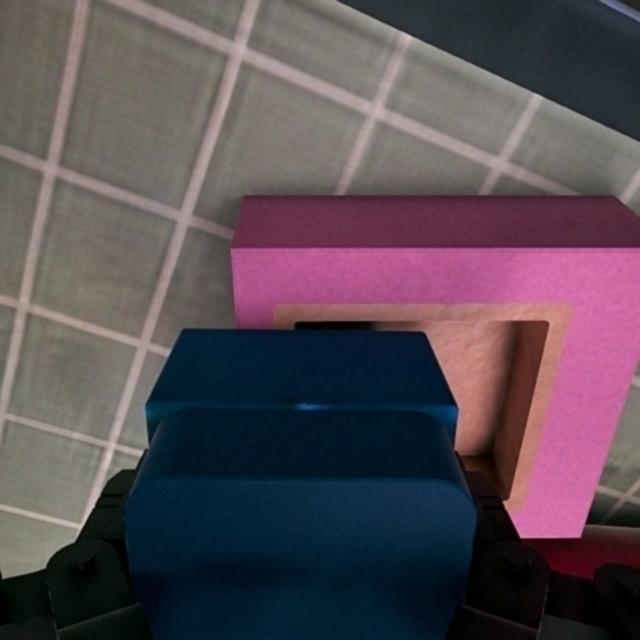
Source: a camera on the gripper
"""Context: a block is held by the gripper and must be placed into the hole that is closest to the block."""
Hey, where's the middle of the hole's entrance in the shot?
(411, 420)
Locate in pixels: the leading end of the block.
(302, 435)
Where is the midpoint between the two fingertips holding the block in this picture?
(301, 484)
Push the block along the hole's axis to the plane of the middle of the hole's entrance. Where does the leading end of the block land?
(302, 420)
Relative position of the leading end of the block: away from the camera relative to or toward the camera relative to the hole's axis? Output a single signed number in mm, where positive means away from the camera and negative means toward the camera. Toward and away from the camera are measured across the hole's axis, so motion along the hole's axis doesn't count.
-4
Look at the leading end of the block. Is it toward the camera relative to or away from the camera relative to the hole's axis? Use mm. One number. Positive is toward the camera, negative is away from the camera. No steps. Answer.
4
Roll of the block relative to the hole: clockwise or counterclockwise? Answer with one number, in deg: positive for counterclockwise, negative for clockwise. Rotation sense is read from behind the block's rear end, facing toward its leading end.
-1
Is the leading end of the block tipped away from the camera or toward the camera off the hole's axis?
Away
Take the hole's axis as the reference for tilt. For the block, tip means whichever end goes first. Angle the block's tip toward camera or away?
toward
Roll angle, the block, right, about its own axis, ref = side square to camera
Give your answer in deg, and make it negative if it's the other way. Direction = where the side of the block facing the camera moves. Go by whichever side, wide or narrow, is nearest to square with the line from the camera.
0
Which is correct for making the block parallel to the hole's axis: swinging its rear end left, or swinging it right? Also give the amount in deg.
Left, 1 deg
